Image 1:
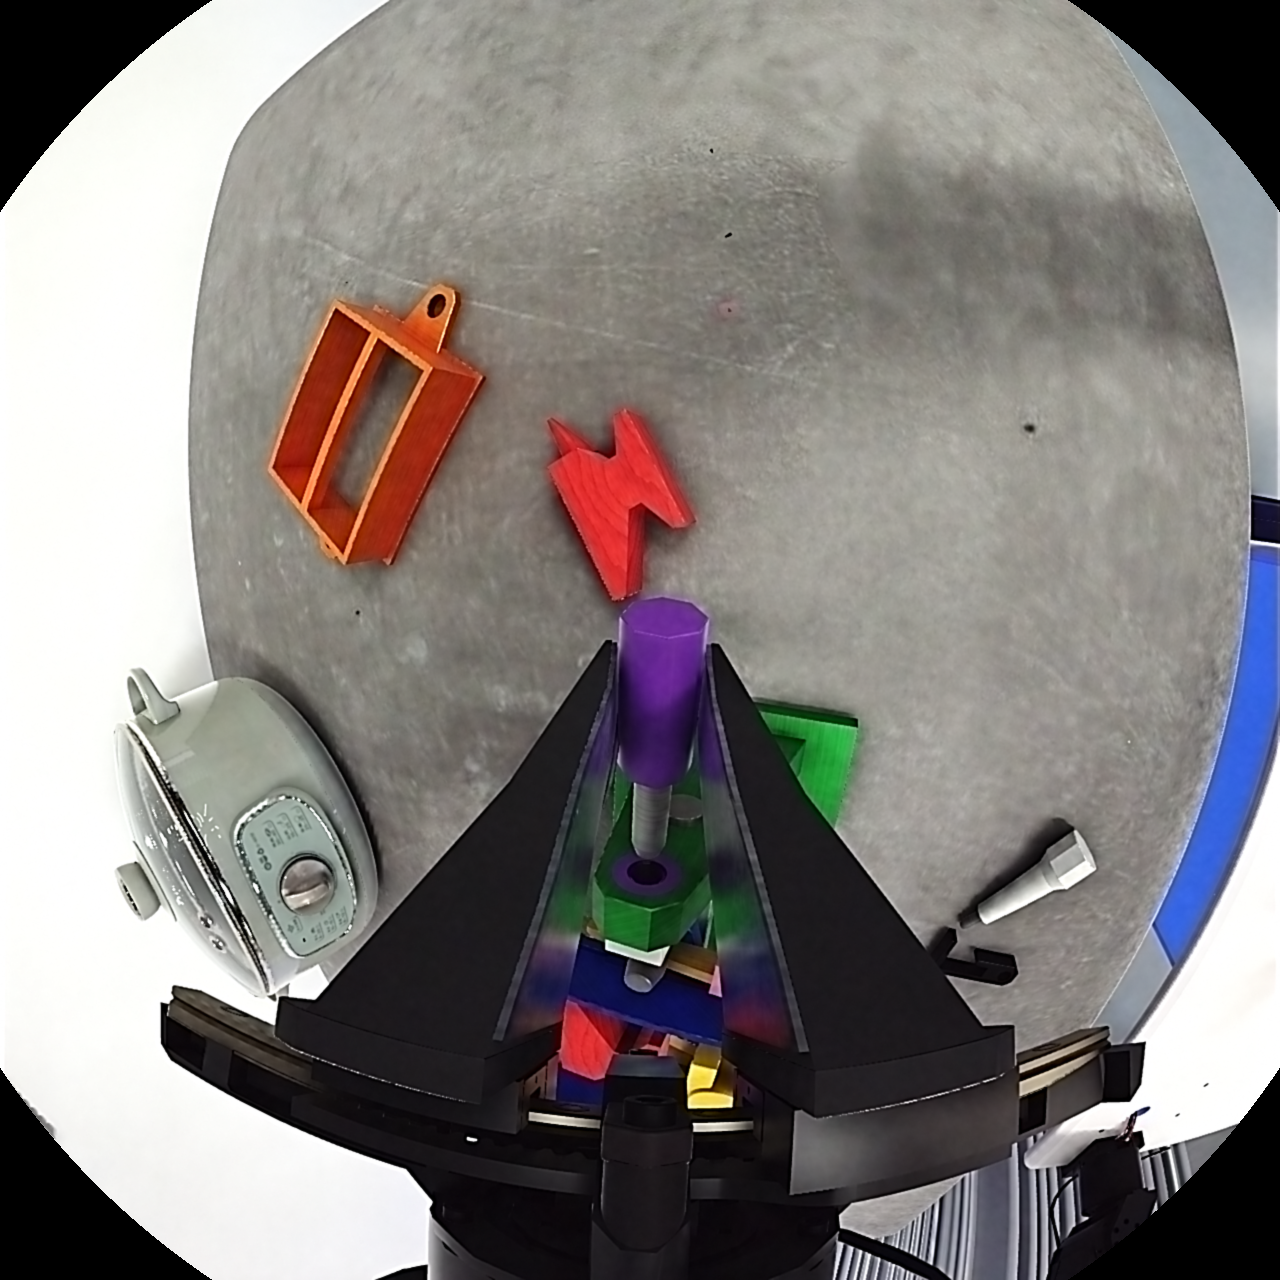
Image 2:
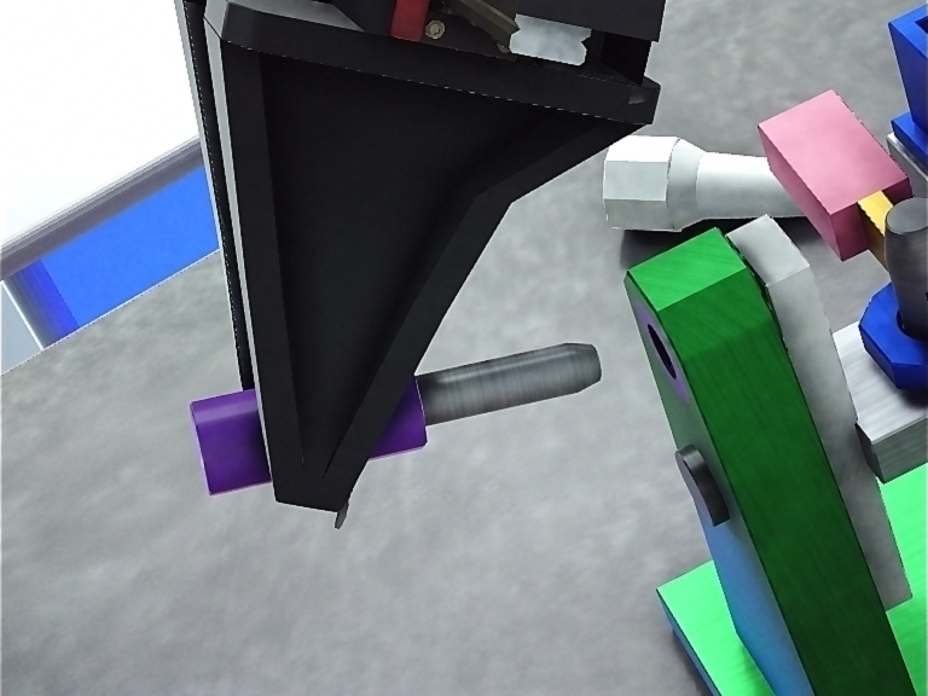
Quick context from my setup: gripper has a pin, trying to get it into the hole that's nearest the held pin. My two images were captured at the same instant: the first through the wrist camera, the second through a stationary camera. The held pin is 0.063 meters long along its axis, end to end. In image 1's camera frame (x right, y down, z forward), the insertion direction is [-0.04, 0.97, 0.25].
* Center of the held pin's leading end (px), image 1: (648, 850)
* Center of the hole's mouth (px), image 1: (647, 872)
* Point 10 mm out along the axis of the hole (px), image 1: (648, 842)
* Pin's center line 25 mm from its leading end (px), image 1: (653, 778)
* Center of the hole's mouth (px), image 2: (662, 351)
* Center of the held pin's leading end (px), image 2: (596, 362)
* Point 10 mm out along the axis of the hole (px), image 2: (606, 380)
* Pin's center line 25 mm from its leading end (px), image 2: (441, 396)
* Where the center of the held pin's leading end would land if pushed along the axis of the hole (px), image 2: (654, 332)
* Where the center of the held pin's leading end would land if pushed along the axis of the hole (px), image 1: (646, 881)
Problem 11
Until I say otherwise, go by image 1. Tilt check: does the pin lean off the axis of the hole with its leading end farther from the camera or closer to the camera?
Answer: Farther
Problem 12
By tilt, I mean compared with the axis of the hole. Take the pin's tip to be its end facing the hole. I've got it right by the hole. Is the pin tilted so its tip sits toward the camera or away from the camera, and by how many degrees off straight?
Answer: Tip away from the camera, 16°
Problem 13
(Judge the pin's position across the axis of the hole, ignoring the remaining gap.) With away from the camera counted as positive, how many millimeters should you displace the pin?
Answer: 3.6 mm
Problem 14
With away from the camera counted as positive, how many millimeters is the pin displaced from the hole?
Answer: -3.6 mm
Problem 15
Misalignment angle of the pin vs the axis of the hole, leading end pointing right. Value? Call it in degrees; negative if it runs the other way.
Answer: -1
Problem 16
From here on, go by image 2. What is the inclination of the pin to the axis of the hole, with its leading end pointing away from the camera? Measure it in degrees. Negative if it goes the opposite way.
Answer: 6
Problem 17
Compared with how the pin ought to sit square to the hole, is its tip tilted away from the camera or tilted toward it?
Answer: Away from the camera
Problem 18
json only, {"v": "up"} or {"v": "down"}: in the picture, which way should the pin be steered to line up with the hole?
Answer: {"v": "down"}
